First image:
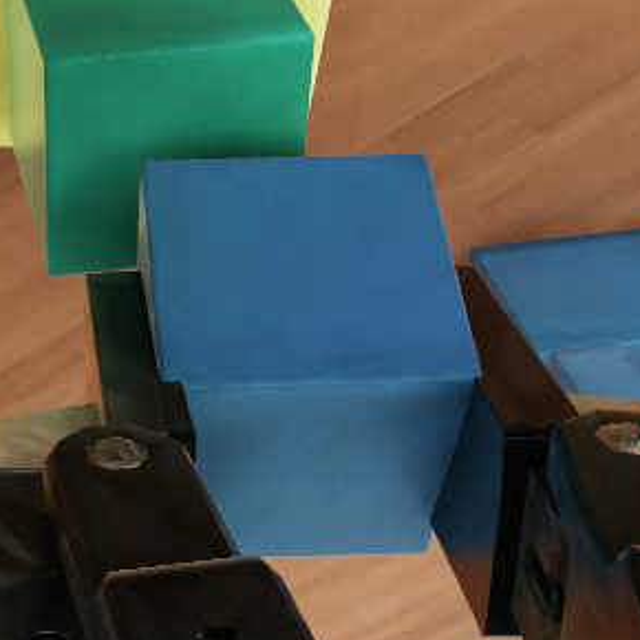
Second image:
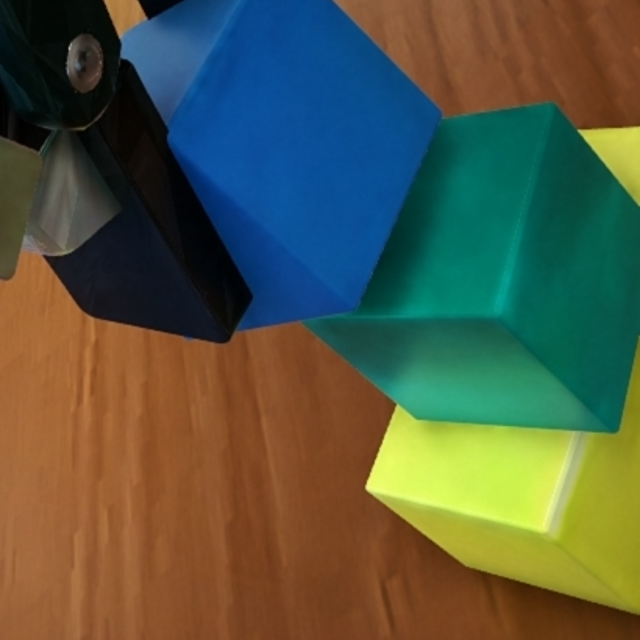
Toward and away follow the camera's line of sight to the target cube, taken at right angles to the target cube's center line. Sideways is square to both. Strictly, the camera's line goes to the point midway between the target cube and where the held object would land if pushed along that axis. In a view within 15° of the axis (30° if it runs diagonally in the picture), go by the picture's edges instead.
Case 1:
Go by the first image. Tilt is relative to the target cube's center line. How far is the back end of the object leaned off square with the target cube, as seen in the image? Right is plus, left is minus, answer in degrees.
-11.7°

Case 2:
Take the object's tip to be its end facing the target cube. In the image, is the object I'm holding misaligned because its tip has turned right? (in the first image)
Yes

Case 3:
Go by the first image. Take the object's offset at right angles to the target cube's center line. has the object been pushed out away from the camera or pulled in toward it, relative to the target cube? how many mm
pushed out away from the camera, 9.2 mm

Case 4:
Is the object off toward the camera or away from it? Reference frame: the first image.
away

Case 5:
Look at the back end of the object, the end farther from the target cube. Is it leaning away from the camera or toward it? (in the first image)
Away

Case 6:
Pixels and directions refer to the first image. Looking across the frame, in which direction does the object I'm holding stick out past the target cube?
To the right.

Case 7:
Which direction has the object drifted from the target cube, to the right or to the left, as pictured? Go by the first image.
It has drifted to the right.

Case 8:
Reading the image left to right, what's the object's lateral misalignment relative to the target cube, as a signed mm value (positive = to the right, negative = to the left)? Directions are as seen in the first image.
+5.1 mm
